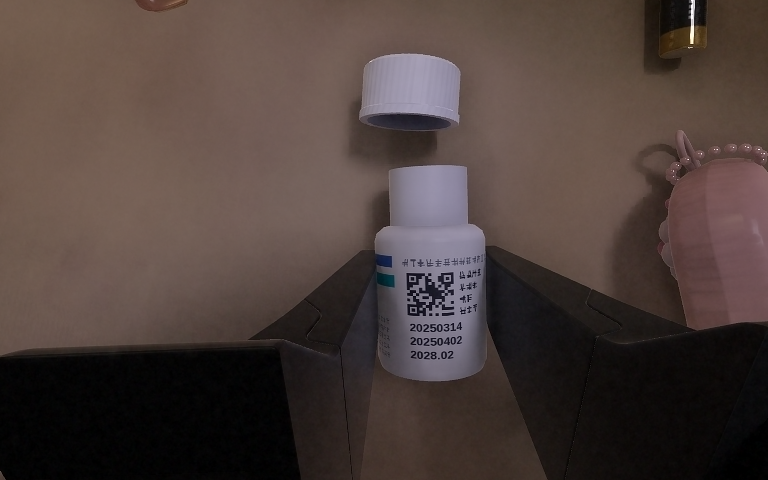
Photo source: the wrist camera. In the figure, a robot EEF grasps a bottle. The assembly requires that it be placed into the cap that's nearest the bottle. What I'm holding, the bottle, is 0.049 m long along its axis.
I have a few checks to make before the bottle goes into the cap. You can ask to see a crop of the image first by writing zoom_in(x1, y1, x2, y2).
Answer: zoom_in(250, 0, 640, 390)
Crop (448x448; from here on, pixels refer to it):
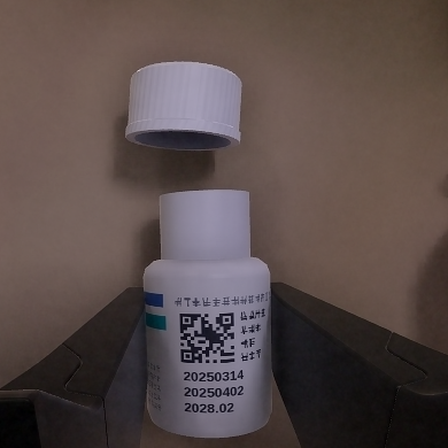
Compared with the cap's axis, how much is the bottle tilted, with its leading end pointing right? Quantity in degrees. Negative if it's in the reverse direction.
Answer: -5
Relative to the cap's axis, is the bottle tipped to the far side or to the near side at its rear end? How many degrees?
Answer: Near side, 1°
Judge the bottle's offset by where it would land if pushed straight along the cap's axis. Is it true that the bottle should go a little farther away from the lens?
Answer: Yes
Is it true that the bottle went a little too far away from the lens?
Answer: No
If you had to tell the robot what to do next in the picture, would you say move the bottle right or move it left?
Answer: I'd say move it left.
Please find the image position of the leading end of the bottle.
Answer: (203,194)
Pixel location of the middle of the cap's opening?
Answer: (182,141)
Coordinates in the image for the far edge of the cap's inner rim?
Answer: (182,149)
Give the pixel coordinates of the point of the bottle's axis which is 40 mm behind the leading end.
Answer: (208,379)
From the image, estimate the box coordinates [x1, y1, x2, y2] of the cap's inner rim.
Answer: [133, 131, 231, 149]
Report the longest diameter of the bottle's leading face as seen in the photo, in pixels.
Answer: 90 px
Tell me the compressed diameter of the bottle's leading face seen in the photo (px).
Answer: 9 px
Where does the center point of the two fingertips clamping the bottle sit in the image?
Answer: (195,307)
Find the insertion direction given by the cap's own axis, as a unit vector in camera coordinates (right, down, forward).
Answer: [0.06, -0.99, -0.10]
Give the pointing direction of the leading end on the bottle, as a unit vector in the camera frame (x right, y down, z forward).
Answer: [-0.03, -1.00, -0.07]
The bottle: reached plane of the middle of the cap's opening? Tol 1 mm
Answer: No
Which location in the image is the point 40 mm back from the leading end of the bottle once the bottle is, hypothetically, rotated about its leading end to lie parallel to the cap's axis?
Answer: (191,377)
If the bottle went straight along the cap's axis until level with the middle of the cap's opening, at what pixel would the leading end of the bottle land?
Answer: (207,139)
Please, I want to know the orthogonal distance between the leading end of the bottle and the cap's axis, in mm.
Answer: 6.2 mm
